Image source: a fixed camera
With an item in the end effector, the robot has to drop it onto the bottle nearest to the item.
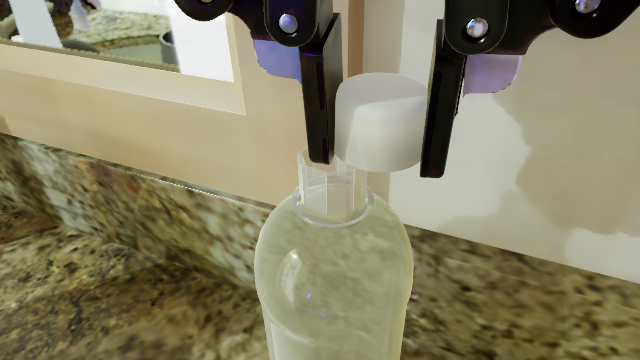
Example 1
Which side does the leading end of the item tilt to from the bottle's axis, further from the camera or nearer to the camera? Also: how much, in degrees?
0°
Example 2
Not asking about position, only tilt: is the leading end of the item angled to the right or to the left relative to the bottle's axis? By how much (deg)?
1° left
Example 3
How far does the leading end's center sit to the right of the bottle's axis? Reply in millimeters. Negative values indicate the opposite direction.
14.3
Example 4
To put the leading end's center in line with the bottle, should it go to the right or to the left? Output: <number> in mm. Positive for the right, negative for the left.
-14.3
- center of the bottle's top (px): x=332, y=154
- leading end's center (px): x=378, y=147
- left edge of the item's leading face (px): x=332, y=145
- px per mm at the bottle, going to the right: 3.1
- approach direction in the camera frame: [0.03, 0.82, 0.58]
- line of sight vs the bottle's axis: 58°
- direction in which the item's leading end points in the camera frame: [0.01, 0.82, 0.57]
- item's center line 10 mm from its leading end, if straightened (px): x=380, y=117
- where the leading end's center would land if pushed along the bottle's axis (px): x=377, y=159
